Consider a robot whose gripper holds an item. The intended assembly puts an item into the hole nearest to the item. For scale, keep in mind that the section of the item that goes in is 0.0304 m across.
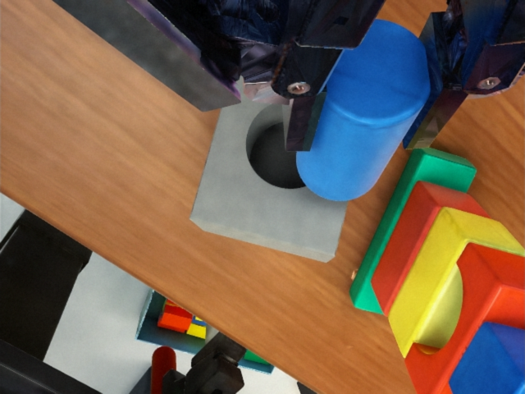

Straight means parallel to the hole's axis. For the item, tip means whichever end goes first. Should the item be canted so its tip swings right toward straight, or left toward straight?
Right
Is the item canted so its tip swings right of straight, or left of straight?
Left
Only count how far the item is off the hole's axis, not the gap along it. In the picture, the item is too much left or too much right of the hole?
Too much right
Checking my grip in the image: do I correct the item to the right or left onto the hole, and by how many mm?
Left, 16 mm
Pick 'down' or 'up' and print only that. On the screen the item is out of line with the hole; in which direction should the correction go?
up
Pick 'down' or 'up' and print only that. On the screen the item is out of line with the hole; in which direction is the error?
down
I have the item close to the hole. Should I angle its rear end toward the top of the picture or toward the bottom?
Bottom
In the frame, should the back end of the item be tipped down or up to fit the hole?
down
